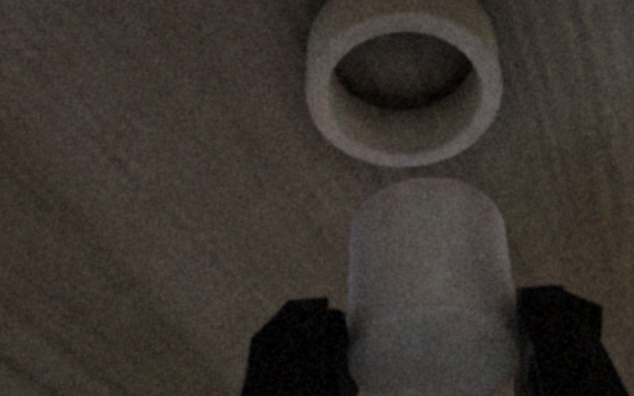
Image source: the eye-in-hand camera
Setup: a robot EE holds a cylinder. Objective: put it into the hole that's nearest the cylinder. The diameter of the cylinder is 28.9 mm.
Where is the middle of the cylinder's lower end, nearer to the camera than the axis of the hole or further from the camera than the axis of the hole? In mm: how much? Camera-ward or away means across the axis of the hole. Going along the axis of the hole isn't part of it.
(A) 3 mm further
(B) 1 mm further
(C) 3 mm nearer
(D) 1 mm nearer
A

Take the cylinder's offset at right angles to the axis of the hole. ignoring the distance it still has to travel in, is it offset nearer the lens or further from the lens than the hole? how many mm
further from the lens, 3 mm

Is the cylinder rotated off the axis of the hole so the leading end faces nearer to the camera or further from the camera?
Further

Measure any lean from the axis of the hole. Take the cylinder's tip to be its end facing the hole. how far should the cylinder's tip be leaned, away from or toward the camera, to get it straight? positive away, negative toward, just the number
-4°

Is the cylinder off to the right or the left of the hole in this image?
The right

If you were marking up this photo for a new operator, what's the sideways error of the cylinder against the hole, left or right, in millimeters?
Right, 3 mm

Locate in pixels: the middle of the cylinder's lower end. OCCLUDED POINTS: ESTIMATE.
x=427, y=234

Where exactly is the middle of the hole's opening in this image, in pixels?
x=404, y=98

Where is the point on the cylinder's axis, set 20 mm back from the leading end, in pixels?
x=432, y=317

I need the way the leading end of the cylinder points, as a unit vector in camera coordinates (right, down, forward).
[-0.04, -0.75, 0.66]

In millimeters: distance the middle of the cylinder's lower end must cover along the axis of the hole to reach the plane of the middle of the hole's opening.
35 mm

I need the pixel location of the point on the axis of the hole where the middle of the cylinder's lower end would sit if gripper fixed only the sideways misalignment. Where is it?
x=411, y=224

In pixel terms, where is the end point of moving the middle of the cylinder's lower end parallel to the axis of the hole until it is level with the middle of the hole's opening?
x=419, y=109

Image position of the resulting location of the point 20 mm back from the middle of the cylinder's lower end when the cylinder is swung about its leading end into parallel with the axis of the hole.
x=433, y=321
